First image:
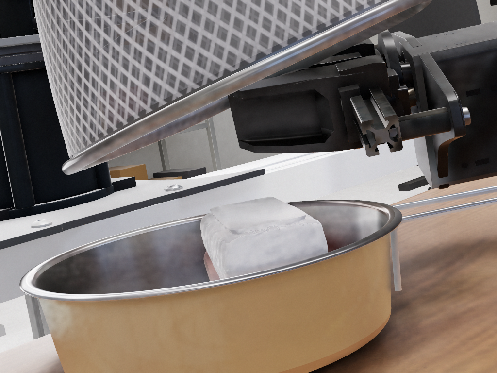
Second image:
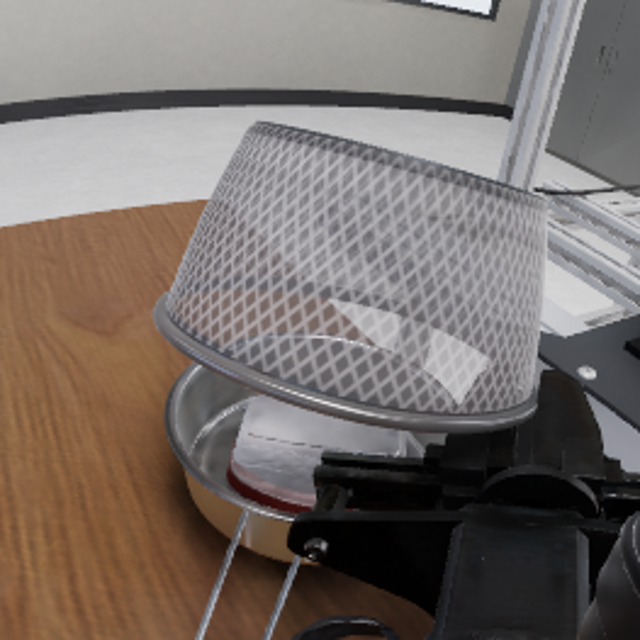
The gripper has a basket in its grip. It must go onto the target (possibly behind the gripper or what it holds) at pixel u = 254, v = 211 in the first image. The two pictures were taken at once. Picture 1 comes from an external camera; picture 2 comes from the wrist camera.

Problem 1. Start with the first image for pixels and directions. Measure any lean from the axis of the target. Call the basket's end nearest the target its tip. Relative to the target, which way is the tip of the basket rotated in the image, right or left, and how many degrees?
Right, 16 degrees
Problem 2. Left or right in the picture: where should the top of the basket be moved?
Right
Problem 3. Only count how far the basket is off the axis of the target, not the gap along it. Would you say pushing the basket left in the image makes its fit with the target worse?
No
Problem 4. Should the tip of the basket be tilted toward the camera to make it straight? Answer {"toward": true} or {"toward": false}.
{"toward": false}
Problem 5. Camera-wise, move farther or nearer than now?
Nearer
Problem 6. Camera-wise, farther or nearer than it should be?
Farther
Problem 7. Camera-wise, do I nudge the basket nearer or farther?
nearer
